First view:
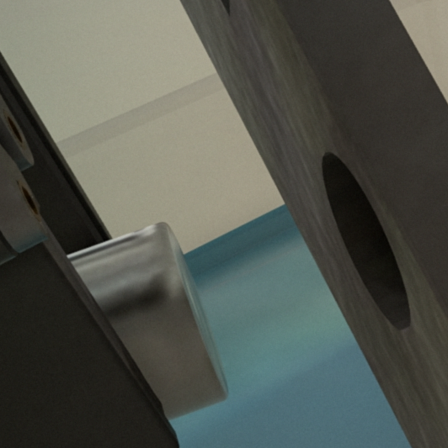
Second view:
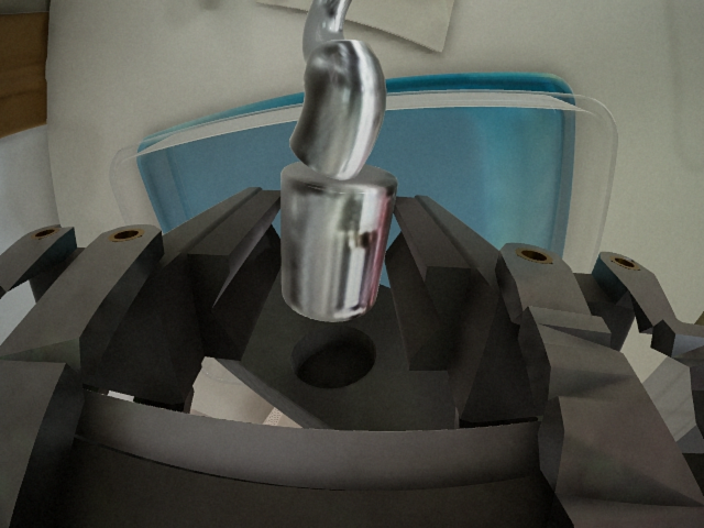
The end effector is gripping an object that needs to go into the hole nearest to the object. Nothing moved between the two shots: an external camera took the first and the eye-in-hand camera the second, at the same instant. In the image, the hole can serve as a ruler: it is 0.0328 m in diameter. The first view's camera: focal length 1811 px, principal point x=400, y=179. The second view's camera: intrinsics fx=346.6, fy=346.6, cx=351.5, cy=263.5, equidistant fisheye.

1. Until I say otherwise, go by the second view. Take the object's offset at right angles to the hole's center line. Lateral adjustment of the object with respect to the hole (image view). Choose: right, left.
Left
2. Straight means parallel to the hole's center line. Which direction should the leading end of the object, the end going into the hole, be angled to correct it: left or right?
right
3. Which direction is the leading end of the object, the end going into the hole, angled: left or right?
left
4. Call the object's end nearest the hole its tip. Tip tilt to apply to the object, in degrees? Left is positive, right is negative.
-11°
